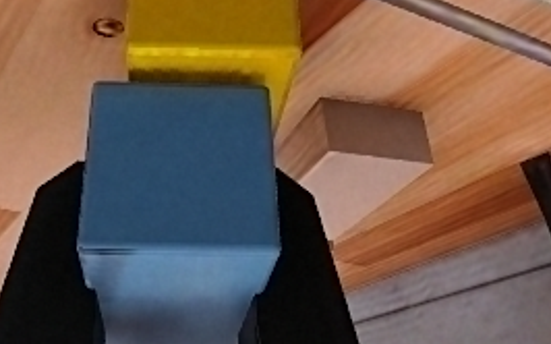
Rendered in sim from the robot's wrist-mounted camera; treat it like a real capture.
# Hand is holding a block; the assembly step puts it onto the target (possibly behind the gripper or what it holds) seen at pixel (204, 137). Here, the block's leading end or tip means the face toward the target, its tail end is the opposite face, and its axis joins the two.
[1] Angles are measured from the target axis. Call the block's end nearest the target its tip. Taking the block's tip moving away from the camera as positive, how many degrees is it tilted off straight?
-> 3°
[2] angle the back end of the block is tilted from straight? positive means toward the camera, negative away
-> +3°
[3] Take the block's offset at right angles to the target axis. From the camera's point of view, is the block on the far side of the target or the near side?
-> The far side
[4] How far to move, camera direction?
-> 5.1 mm toward the camera.
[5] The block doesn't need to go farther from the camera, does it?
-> No, it doesn't.
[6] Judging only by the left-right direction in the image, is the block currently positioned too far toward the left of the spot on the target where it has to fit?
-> Yes
